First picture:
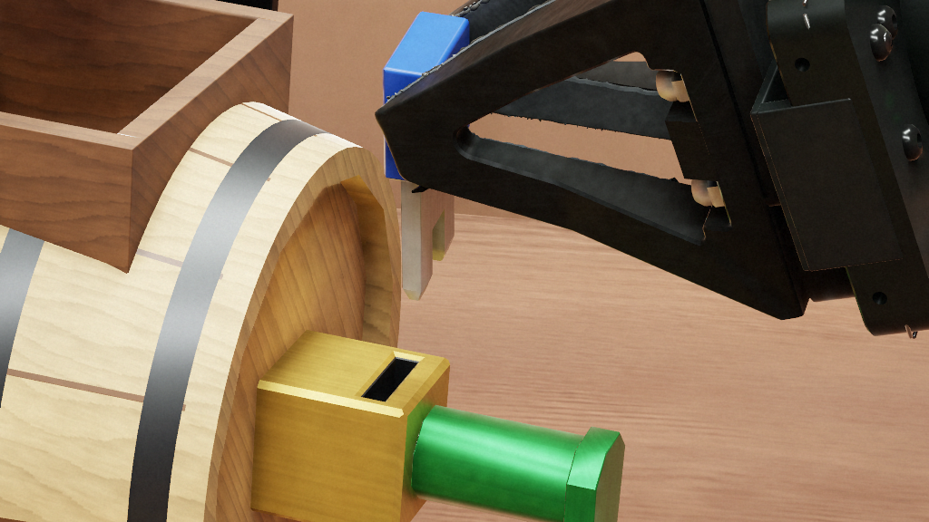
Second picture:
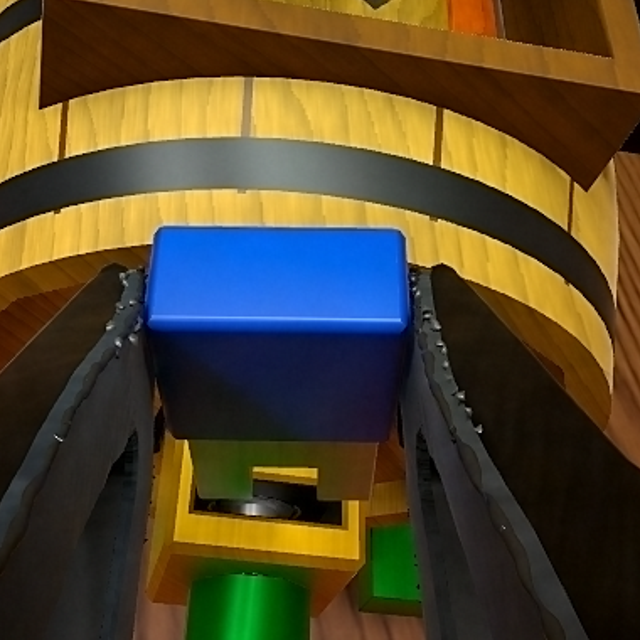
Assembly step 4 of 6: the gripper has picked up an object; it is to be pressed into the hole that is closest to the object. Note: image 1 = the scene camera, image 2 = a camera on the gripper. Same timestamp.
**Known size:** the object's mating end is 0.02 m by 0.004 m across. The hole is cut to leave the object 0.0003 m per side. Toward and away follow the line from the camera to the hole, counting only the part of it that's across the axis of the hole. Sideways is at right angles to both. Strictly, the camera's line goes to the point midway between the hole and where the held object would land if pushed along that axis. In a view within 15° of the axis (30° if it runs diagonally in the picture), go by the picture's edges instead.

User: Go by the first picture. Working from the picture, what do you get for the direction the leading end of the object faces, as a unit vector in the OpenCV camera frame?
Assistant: [0.00, 0.83, 0.56]
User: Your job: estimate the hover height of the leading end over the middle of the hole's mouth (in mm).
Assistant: 23.5 mm
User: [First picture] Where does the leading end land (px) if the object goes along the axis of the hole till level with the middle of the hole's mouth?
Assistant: (420, 387)
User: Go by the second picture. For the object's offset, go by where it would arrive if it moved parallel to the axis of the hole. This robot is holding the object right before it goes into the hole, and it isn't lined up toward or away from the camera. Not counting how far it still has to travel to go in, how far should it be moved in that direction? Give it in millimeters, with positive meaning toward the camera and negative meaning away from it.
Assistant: -7.0 mm
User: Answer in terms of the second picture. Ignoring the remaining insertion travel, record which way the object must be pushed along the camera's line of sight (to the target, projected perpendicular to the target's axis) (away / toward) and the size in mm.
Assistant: Away, 7.0 mm
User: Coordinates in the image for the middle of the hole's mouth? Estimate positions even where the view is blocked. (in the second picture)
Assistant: (270, 497)
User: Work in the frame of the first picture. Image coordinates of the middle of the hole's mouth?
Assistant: (390, 376)
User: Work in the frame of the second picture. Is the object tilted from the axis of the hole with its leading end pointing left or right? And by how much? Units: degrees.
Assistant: Right, 11°
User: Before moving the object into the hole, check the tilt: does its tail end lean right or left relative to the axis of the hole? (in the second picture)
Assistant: Left
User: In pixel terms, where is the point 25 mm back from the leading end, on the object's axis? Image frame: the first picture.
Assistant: (427, 162)
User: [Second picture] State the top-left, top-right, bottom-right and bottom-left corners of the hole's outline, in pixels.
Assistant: (196, 468), (344, 484), (344, 526), (192, 510)
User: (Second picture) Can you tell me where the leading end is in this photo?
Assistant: (285, 491)
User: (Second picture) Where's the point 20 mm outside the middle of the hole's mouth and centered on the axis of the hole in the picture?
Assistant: (298, 445)
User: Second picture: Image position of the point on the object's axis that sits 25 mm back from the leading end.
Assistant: (282, 402)
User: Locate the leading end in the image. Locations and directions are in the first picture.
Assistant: (428, 274)
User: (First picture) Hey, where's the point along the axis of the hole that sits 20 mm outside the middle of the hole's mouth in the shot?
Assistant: (396, 280)
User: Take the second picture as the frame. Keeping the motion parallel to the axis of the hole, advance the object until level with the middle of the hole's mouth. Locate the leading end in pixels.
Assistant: (252, 549)
